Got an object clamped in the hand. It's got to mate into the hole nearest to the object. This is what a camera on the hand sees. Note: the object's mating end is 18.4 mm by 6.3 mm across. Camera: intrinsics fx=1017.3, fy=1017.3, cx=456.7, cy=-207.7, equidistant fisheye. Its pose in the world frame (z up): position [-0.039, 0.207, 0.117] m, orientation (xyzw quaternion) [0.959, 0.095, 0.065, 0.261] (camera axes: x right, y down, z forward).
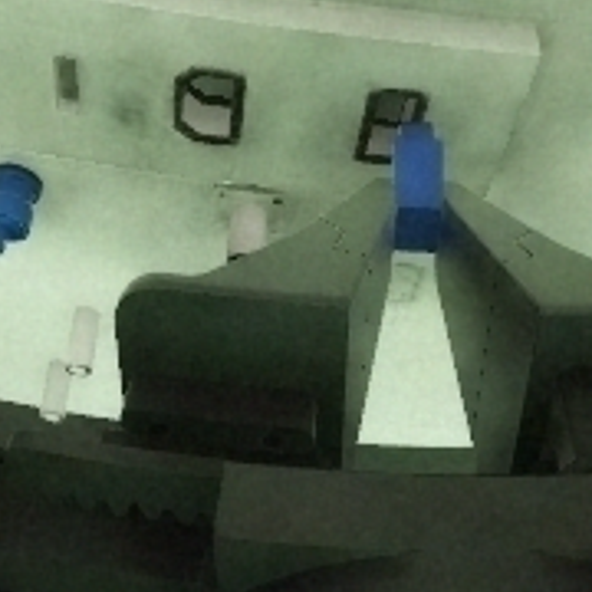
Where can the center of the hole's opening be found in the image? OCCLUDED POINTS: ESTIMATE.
[390, 128]
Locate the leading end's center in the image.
[413, 161]
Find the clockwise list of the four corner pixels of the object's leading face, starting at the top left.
[401, 120], [432, 122], [424, 200], [394, 199]
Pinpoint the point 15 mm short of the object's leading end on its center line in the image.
[415, 198]
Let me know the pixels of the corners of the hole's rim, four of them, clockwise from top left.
[380, 95], [418, 98], [400, 159], [364, 156]
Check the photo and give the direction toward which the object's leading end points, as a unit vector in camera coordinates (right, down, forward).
[-0.07, -0.13, 0.99]
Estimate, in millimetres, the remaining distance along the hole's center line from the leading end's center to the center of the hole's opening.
4.5 mm
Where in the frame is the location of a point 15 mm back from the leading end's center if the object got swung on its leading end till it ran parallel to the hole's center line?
[416, 221]
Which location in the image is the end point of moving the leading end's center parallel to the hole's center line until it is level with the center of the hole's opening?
[412, 144]
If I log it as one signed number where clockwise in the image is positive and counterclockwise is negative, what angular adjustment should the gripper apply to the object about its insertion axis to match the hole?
5°
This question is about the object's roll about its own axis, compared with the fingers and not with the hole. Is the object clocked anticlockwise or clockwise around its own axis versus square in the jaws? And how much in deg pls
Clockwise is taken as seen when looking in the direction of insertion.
0°
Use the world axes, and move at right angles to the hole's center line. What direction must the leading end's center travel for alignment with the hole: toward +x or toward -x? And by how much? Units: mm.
-x, 5.3 mm
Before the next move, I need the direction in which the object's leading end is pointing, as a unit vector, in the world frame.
[0.09, -0.39, -0.92]
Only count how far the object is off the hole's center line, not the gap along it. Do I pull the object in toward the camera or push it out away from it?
Pull it in toward the camera, 5.5 mm.
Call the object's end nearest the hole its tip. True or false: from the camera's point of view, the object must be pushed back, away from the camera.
False
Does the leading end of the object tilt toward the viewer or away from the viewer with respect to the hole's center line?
Away
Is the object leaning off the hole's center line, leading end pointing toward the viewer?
No
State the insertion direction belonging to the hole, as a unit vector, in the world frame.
[0.00, 0.00, -1.00]
